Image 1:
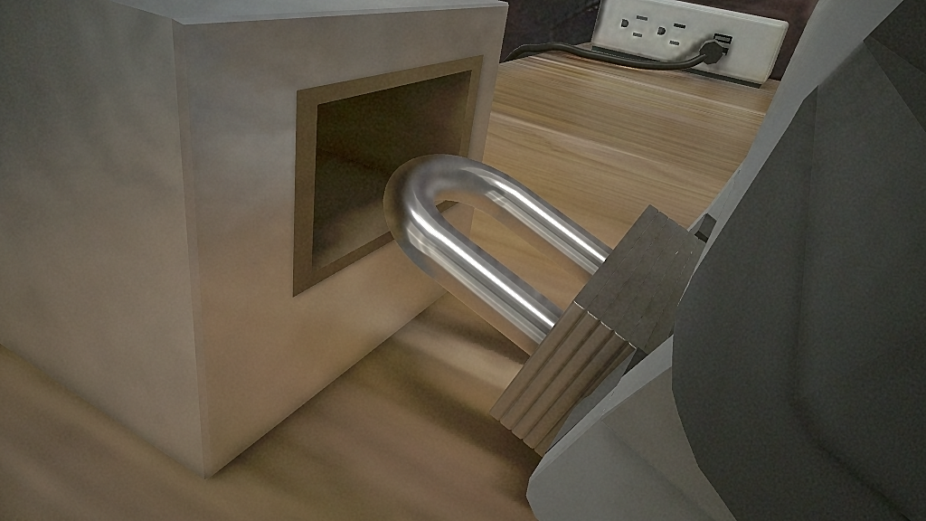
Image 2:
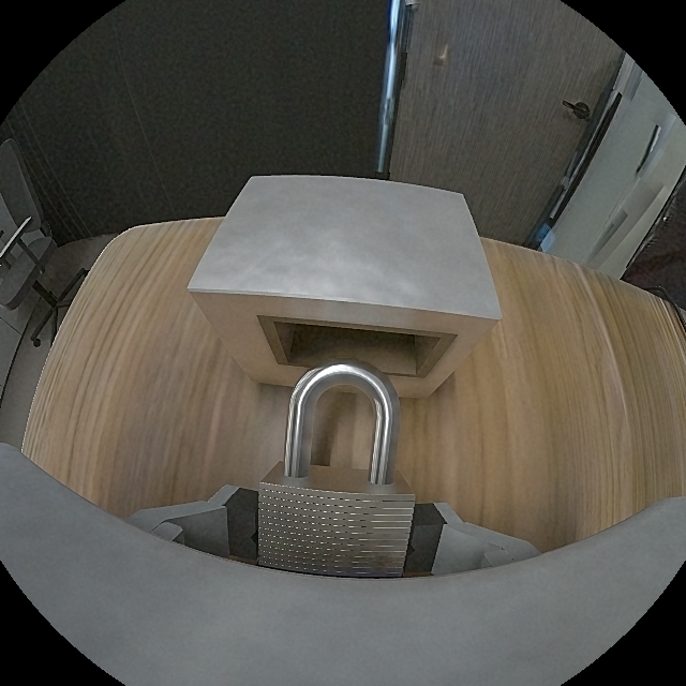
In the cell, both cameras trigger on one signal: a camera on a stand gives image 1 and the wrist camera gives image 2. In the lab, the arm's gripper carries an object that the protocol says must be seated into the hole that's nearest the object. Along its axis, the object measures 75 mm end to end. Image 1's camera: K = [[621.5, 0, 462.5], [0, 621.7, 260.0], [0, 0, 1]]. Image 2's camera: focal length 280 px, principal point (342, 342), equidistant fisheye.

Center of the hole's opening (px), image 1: (400, 160)
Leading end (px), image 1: (403, 167)
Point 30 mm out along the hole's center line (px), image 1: (559, 215)
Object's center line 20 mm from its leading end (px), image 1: (495, 237)
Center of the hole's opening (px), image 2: (354, 351)
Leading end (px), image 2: (348, 357)
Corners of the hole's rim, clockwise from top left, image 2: (273, 321), (441, 337), (415, 374), (287, 362)
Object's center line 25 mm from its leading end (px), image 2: (341, 441)
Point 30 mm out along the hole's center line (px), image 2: (345, 455)
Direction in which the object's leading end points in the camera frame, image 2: [0.08, -0.98, 0.16]
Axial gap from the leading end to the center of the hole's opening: 1.8 mm
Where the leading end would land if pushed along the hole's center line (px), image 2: (349, 351)
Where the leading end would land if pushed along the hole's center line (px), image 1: (394, 164)
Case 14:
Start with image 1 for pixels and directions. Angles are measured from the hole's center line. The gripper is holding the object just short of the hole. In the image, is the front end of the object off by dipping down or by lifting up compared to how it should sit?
up
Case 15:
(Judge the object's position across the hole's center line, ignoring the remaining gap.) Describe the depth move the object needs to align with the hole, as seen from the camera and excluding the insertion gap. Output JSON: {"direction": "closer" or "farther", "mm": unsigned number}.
{"direction": "farther", "mm": 1.3}
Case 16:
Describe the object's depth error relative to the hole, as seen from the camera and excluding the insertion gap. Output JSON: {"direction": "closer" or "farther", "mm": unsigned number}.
{"direction": "closer", "mm": 1.3}
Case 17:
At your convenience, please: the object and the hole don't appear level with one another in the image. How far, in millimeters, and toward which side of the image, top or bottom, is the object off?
Toward the bottom, 0.9 mm
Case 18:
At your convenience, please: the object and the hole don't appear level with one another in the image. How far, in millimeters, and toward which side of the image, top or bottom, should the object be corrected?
Toward the top, 0.9 mm
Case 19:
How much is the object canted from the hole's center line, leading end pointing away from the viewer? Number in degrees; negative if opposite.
-8
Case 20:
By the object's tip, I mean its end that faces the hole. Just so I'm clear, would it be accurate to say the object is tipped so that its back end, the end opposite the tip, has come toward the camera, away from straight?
No
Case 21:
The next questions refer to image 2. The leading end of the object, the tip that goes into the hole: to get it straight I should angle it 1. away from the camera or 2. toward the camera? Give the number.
1
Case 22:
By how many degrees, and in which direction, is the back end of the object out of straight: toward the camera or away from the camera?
19°, away from the camera
